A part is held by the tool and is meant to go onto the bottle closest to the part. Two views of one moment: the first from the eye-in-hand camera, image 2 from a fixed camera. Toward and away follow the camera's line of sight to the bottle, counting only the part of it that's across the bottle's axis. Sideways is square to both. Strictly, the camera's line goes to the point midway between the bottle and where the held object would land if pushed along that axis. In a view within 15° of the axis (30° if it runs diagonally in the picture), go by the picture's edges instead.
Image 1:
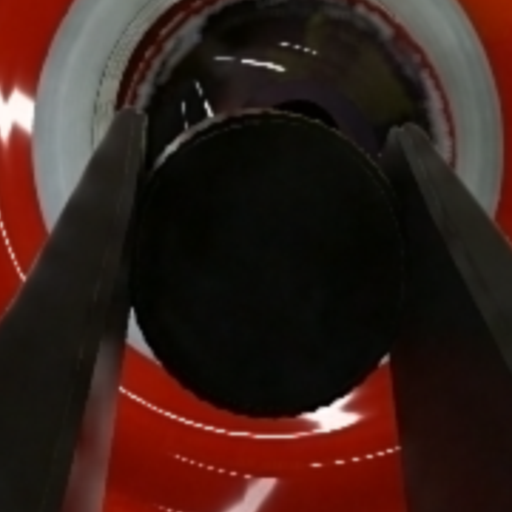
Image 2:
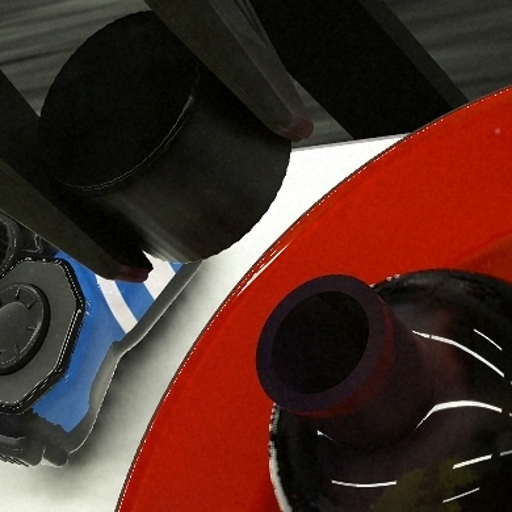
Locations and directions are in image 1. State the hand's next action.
Swing the part's rear end 2.7° to the left, pivoting on its leading end. Move the part 7 mm to the right and 5 mm toward the top of the picture. Then guide it straight on.
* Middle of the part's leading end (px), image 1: x=256, y=235
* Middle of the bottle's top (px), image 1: x=300, y=160
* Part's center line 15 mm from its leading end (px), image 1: x=267, y=252
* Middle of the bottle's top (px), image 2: x=318, y=341
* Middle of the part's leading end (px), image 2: x=207, y=172
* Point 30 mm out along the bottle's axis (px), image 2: x=206, y=251
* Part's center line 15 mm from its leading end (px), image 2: x=139, y=120
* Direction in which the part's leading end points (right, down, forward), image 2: [0.57, 0.42, 0.71]
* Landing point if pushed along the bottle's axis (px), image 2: x=339, y=286
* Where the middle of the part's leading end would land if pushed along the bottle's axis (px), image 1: x=249, y=200
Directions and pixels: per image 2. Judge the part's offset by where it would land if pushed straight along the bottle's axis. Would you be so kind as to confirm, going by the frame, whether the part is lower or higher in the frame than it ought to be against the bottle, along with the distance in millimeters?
Higher, 8 mm
